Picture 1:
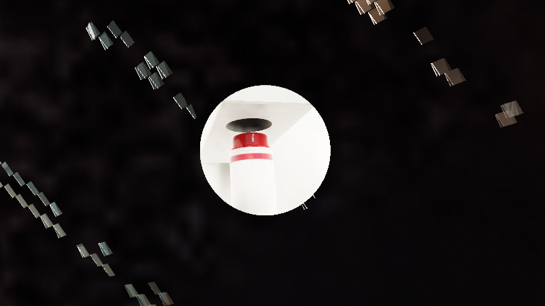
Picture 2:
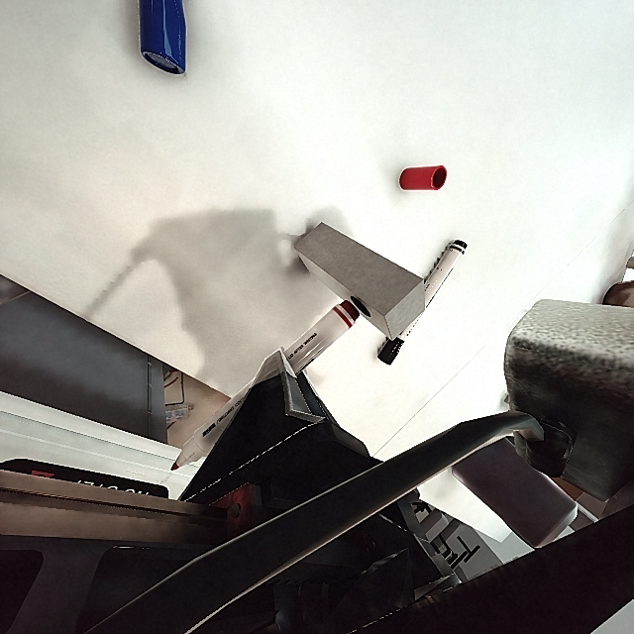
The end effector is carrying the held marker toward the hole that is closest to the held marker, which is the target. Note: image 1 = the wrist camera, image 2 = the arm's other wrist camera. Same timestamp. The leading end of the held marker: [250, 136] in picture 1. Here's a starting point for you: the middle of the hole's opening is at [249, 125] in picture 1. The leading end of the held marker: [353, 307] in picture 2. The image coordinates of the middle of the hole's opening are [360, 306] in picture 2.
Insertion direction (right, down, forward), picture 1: [-0.08, -0.97, 0.22]
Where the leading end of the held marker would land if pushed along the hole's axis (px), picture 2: [356, 304]
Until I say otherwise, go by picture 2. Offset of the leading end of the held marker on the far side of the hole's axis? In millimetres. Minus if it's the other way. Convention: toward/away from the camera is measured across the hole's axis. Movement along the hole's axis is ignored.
+3
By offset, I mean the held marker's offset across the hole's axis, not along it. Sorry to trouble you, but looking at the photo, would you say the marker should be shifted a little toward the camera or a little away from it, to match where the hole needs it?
toward
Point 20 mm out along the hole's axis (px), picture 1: [252, 182]
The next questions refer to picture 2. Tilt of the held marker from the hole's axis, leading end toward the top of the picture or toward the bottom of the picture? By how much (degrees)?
Down, 1 degree
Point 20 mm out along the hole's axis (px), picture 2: [334, 330]
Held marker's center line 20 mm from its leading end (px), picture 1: [253, 191]
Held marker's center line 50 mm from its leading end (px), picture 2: [288, 366]
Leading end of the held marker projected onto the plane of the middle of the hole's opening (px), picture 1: [249, 128]
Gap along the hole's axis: 3 mm
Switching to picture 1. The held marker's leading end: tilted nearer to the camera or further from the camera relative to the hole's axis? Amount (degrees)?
Nearer, 1 degree
